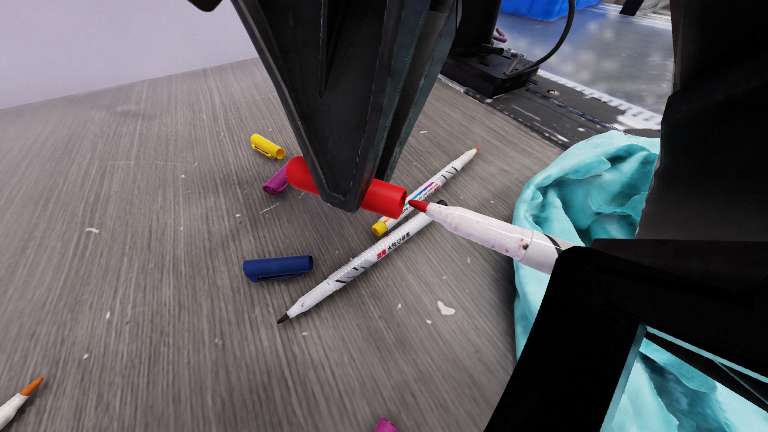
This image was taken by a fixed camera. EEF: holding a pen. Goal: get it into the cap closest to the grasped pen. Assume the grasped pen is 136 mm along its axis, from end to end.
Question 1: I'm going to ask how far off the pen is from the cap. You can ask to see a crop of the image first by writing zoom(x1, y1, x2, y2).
zoom(370, 130, 510, 270)
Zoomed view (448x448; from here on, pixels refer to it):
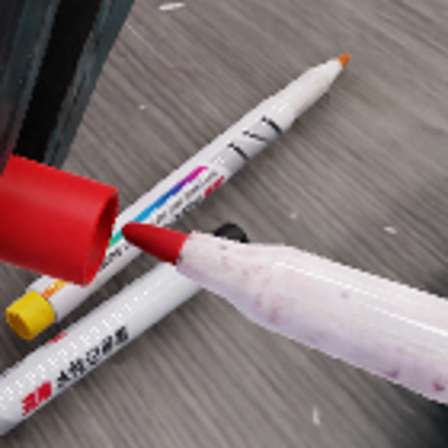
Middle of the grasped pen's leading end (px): (122, 228)
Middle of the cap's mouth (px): (102, 238)
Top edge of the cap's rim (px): (115, 195)
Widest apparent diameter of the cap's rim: 89 px
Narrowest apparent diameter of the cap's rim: 16 px
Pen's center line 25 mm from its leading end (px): (365, 321)
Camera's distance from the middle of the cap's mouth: 7.6 cm
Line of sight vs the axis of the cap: 79°
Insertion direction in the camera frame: [-0.92, -0.31, 0.24]
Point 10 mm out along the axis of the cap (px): (196, 268)
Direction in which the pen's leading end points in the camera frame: [-0.86, -0.36, 0.37]
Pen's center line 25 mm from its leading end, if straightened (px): (368, 304)
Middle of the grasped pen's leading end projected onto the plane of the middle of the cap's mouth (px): (110, 224)

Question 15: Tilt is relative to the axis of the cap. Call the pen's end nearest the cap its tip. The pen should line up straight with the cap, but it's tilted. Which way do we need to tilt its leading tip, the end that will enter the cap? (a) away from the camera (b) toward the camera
b

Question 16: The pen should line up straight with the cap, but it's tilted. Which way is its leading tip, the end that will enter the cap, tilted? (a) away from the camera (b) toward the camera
a

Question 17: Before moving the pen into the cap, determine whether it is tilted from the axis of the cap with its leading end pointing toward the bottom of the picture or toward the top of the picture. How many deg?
Up, 4°

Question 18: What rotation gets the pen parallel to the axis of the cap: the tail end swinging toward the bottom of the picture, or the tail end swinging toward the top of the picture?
Up

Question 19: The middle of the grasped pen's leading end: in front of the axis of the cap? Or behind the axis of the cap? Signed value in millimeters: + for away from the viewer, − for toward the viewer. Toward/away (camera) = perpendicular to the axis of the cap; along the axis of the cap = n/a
1.9
